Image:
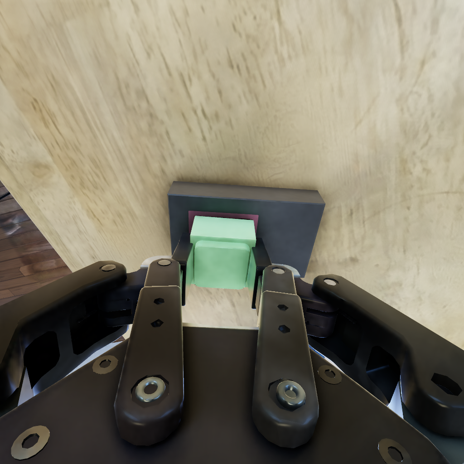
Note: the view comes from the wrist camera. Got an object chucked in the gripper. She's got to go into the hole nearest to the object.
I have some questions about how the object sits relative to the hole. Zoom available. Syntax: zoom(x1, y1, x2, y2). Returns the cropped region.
zoom(170, 180, 290, 300)
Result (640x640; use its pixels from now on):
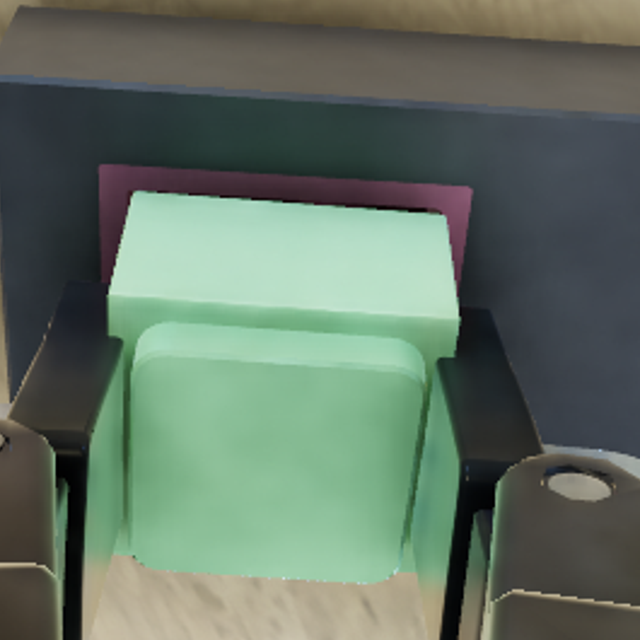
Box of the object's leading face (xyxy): [128, 189, 446, 454]

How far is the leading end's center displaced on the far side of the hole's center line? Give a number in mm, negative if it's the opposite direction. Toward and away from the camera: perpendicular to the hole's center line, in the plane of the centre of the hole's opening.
-2
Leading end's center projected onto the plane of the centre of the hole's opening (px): (280, 314)
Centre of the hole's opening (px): (277, 327)
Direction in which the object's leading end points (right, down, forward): [0.00, -0.54, 0.84]
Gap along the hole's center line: 3 mm
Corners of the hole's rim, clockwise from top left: (126, 189), (442, 209), (411, 450), (129, 433)
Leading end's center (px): (279, 330)

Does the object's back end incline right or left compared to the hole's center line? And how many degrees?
0°

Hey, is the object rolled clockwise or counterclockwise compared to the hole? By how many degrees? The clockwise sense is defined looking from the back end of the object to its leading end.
Clockwise, 1°

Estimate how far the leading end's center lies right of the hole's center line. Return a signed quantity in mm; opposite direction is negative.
0
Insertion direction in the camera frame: [0.01, -0.55, 0.84]

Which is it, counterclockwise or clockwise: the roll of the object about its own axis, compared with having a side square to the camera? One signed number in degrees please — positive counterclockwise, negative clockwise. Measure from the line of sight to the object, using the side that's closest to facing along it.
-1

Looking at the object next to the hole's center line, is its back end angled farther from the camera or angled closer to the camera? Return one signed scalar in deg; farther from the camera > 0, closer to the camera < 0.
-1
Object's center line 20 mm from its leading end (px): (273, 450)
